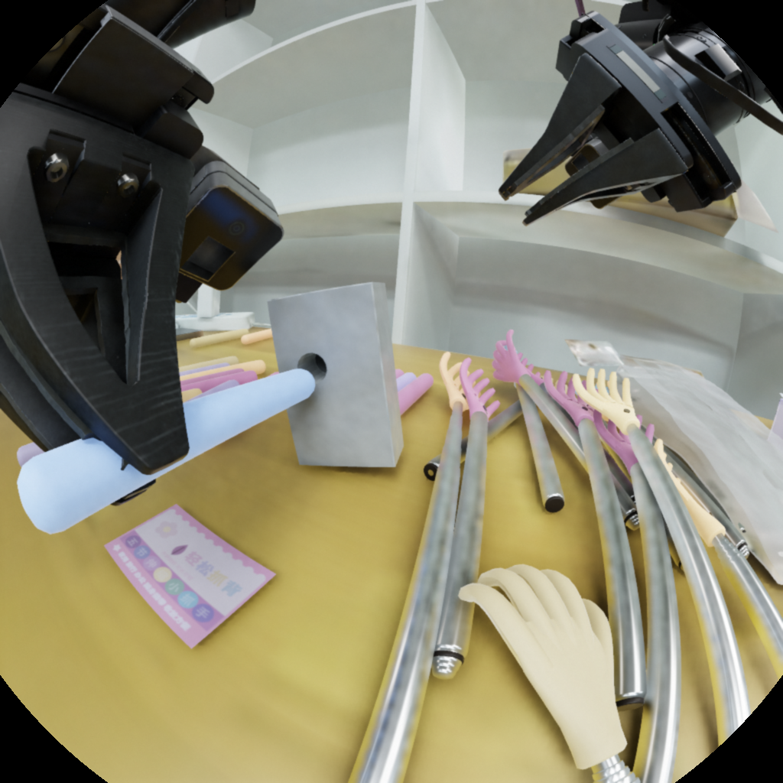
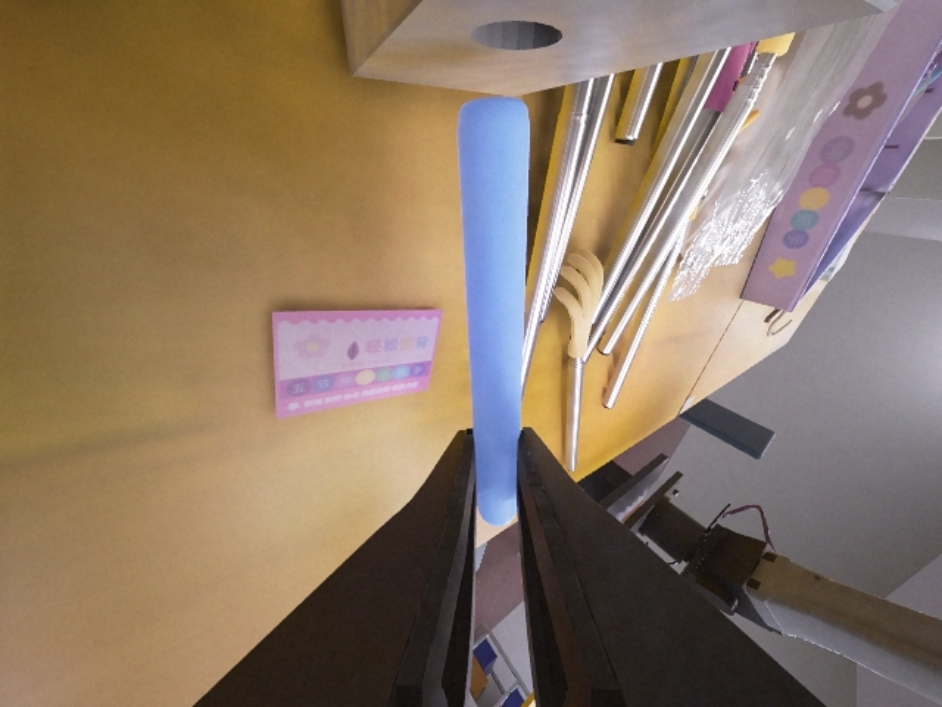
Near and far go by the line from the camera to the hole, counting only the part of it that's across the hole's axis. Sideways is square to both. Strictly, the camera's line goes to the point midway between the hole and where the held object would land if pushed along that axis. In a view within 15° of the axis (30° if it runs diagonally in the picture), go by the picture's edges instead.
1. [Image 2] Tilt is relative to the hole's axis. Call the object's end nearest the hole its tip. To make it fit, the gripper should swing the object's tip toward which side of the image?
Right

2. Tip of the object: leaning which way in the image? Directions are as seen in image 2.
Left

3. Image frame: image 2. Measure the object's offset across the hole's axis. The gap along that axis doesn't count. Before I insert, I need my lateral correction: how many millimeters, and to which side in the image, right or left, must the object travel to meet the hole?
3.1 mm, right

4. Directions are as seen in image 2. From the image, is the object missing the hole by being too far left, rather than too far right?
Yes

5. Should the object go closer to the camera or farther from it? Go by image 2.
Closer

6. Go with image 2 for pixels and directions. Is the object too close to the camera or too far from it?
Too far

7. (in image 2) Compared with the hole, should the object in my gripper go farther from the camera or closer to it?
It should go closer to the camera.

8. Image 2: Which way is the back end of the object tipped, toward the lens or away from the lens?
Toward the lens
